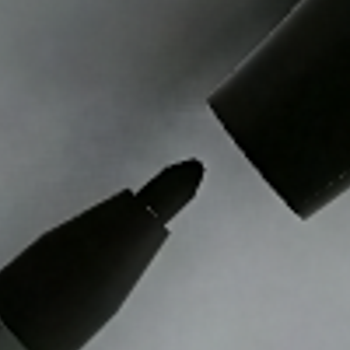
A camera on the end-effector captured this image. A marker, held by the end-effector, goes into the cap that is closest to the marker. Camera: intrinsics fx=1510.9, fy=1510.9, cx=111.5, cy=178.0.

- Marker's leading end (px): [201, 162]
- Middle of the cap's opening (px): [256, 158]
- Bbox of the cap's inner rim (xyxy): [212, 104, 299, 212]
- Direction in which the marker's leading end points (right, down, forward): [0.74, -0.67, 0.03]
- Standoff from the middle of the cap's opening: 3.9 mm
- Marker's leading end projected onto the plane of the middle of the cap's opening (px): [234, 136]

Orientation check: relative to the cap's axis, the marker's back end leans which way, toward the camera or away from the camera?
Toward

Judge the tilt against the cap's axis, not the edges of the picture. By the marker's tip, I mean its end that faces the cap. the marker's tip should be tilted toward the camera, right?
yes

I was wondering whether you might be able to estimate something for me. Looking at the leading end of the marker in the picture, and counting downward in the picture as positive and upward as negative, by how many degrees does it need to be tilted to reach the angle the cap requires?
+4°

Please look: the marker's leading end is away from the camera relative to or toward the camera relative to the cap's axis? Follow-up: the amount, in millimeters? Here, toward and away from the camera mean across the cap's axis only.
Unclear from this view: somewhere between 15.0 mm toward and 3.0 mm away. A closer look or another angle would help.
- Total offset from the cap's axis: 4.8 mm
